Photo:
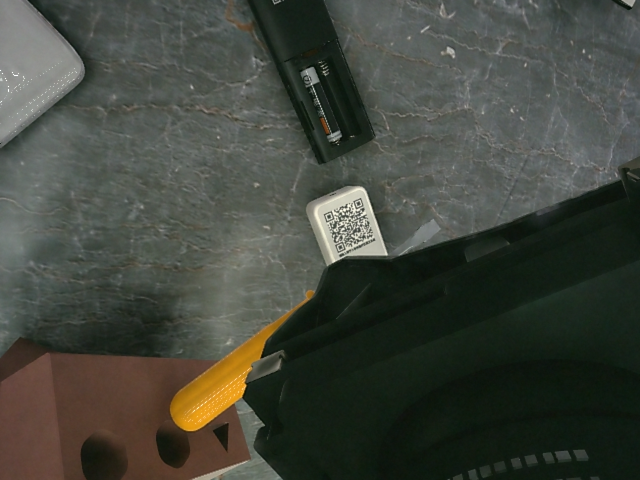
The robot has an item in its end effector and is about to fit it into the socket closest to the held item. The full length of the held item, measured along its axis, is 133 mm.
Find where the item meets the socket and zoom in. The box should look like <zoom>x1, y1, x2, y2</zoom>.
<zoom>90, 290, 270, 470</zoom>
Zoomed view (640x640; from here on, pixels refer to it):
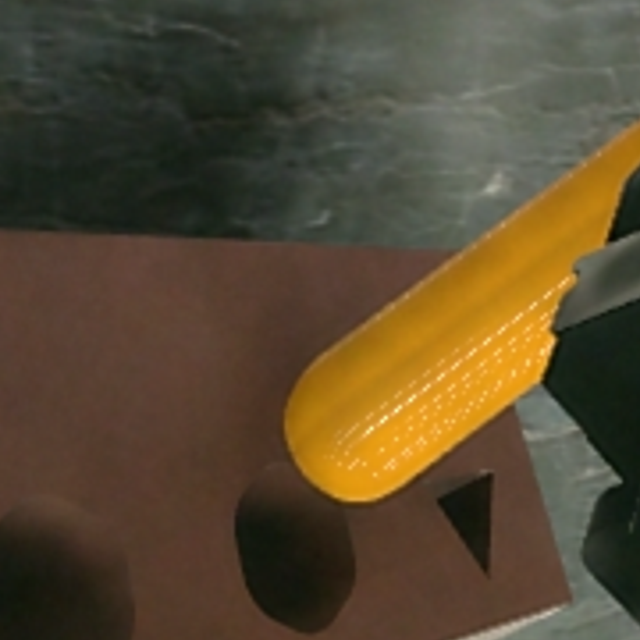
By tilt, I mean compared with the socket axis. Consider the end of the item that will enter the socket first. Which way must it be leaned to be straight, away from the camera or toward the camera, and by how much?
Away from the camera, 17.8°
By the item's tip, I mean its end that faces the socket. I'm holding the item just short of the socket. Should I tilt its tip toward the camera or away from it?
Away from the camera.
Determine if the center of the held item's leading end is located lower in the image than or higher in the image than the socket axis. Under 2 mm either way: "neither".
Higher
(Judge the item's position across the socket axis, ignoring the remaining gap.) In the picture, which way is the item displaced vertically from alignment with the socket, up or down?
Up
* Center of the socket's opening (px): (297, 546)
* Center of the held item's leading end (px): (305, 461)
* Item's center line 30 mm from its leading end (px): (531, 291)
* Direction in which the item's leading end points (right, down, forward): [-0.80, 0.58, -0.13]
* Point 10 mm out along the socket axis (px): (368, 509)
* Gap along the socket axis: 4.9 mm
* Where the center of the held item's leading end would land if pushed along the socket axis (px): (271, 479)
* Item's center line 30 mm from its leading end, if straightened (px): (523, 344)
